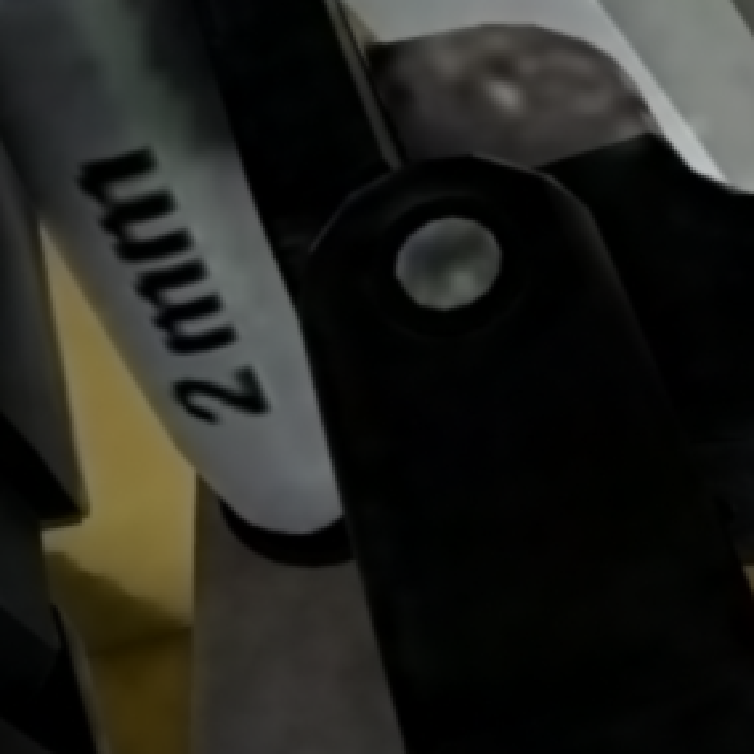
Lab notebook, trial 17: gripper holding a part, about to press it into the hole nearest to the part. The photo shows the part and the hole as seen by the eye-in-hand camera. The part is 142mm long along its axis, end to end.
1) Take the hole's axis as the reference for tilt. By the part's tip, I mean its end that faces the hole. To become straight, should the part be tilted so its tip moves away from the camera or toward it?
It should be tilted so its tip moves toward the camera.
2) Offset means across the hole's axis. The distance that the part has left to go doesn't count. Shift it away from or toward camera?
Away
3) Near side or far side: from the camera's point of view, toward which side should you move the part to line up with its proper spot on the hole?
Far side
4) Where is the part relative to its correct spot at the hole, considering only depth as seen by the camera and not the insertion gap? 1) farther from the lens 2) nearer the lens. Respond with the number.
2
